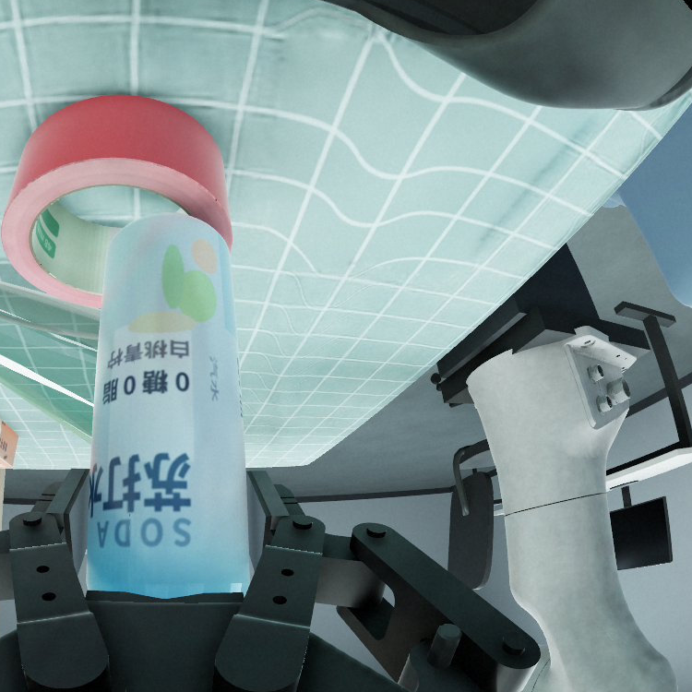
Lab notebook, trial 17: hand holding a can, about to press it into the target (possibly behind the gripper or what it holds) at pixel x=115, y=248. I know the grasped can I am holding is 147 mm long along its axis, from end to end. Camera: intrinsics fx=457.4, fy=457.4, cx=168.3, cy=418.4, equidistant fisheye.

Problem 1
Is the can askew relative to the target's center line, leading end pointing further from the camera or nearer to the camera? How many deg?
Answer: Further, 1°
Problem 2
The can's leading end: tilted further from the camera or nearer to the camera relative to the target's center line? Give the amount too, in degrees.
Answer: Further, 1°
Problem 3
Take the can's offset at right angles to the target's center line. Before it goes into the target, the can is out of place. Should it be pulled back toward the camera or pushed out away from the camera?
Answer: Pushed out
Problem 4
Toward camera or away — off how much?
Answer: 5 mm toward the camera.
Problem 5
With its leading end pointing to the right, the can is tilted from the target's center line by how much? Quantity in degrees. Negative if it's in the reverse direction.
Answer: 1
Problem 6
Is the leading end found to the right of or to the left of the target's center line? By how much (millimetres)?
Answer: Right, 22 mm
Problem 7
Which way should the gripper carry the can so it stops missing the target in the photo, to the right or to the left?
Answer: It should carry it to the left.
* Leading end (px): (168, 246)
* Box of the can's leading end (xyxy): [116, 210, 219, 277]
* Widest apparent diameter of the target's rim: 169 px
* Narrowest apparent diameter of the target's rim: 108 px
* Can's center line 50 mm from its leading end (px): (167, 348)
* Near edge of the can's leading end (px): (172, 210)
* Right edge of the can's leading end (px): (219, 249)
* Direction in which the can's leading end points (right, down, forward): [0.00, -0.94, 0.35]
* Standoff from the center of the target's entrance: 3 mm
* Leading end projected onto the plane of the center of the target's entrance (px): (168, 242)
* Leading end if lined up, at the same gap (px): (115, 252)
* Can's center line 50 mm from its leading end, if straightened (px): (169, 349)
